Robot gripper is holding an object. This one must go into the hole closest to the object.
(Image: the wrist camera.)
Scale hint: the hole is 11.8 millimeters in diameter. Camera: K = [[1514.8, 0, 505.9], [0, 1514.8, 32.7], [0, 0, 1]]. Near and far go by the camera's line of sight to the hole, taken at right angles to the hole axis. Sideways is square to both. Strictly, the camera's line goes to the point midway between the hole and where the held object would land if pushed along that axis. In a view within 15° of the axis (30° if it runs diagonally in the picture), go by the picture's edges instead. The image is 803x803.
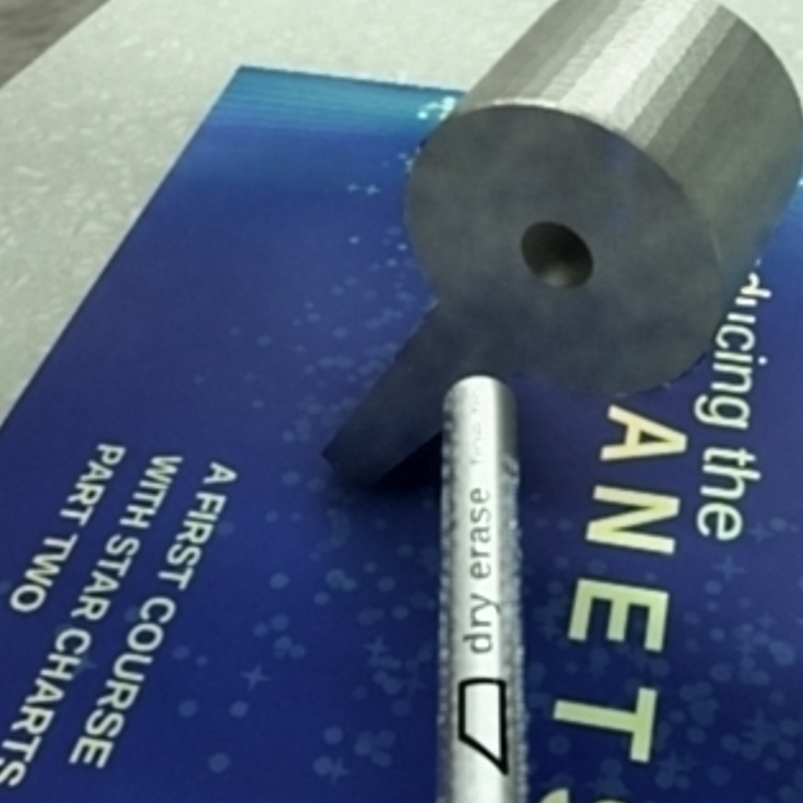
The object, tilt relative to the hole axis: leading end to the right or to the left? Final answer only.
Left
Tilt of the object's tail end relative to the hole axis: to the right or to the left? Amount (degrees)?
24° right
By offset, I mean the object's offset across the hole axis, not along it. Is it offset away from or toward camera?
Away
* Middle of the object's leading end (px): (480, 400)
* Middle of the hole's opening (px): (556, 255)
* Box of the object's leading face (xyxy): [444, 373, 516, 427]
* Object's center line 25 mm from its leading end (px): (481, 546)
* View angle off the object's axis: 44°
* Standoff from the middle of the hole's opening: 27.5 mm
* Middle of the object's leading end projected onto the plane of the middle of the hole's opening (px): (561, 283)
